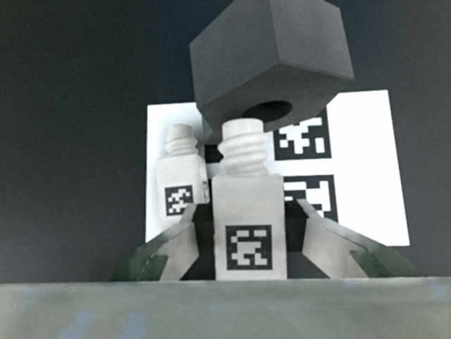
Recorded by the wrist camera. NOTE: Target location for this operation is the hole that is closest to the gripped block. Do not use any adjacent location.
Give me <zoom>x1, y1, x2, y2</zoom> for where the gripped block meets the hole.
<zoom>140, 60, 400, 320</zoom>
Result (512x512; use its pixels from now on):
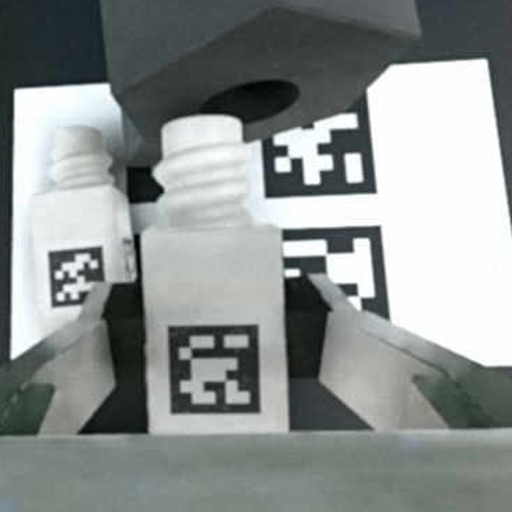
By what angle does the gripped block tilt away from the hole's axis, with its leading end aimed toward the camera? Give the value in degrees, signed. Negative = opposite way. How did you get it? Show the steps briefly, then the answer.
If it were straight, the gripped block would be seen about 69° from end-on
It's seen about 76° from end-on
Its back end leans 76 - 69 = 7° away from the camera, so its leading end points toward the camera
Answer: 7
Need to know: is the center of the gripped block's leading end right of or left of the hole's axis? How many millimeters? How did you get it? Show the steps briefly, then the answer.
Leading end at x=200, y=125, hole at x=246, y=106
Gap along the axis ≈ 4.0 mm
Pushed straight in, it lands at x=198, y=111
Its miss has a component of 48.2 px left
Scale that way ≈ 3.95 px/mm
Offset = 48.2 / 3.95 = 12.2 mm
Answer: left, 12.2 mm
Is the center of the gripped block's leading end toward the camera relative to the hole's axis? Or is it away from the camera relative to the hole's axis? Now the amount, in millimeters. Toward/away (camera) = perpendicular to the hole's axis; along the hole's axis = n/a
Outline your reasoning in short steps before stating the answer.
Leading end at x=200, y=125, hole at x=246, y=106
Gap along the axis ≈ 4.0 mm
Pushed straight in, it lands at x=198, y=111
Its miss has a component of 5.8 px toward the camera
Scale that way ≈ 1.57 px/mm
Offset = 5.8 / 1.57 = 3.7 mm
Answer: toward, 3.7 mm
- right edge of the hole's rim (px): x=299, y=95
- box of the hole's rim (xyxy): [197, 79, 300, 126]
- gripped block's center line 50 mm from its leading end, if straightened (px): x=227, y=325
